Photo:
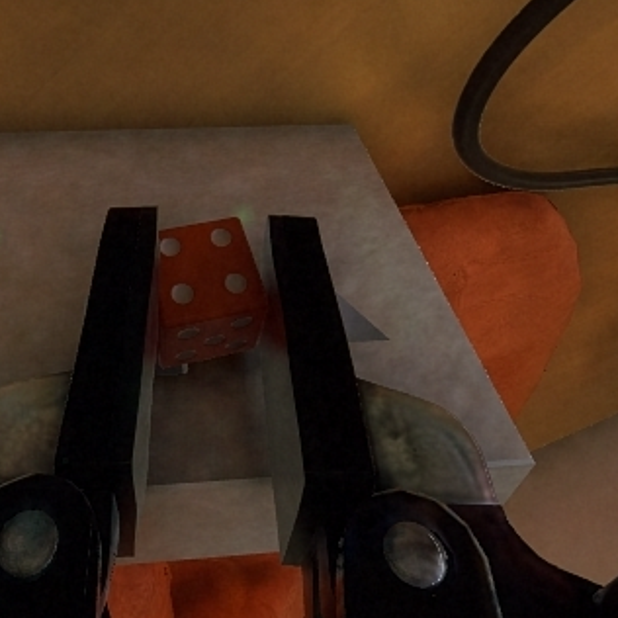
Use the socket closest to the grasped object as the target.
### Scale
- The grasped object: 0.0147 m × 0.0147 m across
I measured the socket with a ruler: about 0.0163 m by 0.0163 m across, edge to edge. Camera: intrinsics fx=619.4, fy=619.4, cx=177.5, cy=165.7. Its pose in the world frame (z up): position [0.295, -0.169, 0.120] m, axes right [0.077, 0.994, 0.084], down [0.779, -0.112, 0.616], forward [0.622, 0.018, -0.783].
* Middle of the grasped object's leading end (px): (197, 314)
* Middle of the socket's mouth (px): (133, 332)
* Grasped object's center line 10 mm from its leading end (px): (201, 283)
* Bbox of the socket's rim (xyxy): [80, 291, 188, 380]
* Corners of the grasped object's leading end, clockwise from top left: (141, 281), (229, 264), (257, 349), (160, 371)
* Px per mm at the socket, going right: 6.2
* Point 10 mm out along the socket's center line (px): (132, 291)
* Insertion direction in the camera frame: [-0.03, 0.79, 0.62]
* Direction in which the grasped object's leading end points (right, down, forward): [-0.03, 0.63, 0.78]
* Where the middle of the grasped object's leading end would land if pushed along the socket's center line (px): (195, 340)
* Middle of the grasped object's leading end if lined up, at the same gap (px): (132, 306)
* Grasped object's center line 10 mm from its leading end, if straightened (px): (200, 270)
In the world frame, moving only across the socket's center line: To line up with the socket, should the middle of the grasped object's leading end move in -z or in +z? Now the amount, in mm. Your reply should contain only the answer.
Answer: -z, 2.2 mm
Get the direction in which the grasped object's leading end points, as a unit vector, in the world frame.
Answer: [0.97, -0.09, -0.23]
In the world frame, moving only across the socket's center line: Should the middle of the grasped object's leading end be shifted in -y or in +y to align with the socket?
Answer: -y
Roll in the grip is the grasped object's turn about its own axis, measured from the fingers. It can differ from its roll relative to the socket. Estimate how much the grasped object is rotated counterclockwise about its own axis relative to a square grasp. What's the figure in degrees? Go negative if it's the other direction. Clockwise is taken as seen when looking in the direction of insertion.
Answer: 15
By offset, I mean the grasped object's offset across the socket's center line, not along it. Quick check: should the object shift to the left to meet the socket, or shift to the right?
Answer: It should shift to the left.
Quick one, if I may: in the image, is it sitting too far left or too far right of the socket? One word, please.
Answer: right
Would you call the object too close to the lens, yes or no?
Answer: Yes
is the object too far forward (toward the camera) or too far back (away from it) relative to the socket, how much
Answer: too far forward, 1.4 mm
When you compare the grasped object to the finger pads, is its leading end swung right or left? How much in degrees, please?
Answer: Left, 2°
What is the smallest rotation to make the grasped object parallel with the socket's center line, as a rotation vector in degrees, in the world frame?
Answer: [-1, -13, -1]
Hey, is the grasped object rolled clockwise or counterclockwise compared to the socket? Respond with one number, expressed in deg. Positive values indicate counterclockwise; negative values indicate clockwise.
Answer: 9
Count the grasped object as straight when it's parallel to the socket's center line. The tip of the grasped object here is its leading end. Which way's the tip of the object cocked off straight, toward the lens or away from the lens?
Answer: Away
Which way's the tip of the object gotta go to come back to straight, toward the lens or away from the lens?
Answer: Toward
